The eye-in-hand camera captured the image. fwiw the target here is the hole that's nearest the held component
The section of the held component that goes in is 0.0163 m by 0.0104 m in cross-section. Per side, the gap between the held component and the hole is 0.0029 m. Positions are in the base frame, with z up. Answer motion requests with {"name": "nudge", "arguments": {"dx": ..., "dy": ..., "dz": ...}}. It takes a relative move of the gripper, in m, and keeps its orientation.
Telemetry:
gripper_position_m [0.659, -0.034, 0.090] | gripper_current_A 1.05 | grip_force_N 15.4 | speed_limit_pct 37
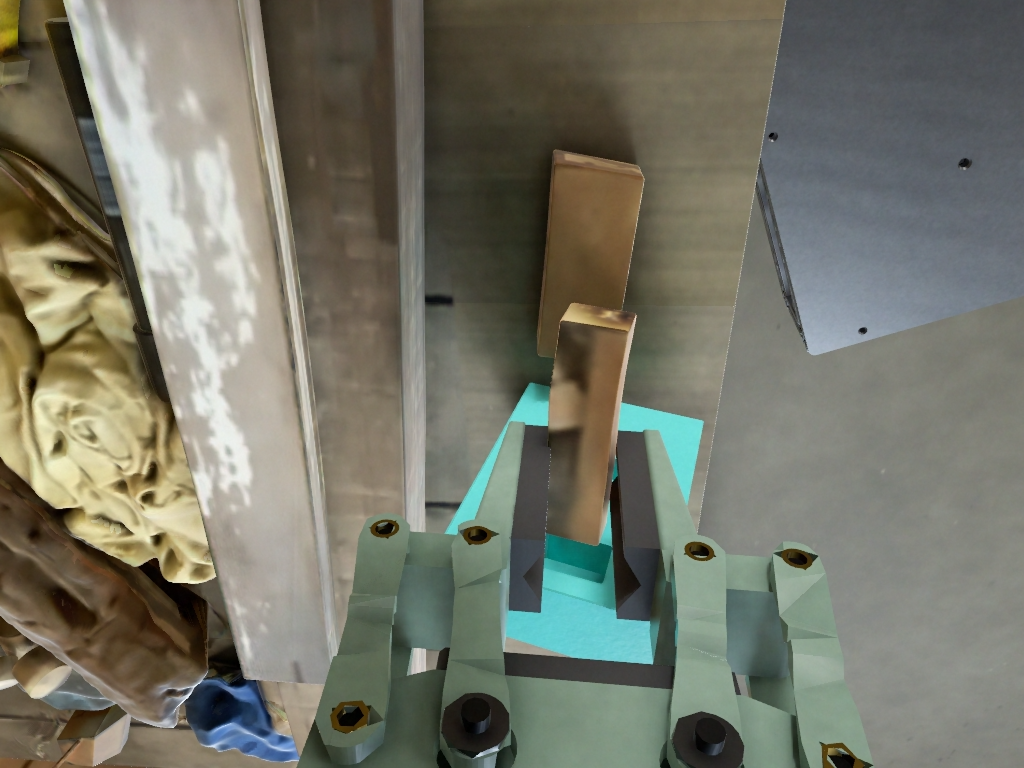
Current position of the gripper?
[0.659, -0.034, 0.090]
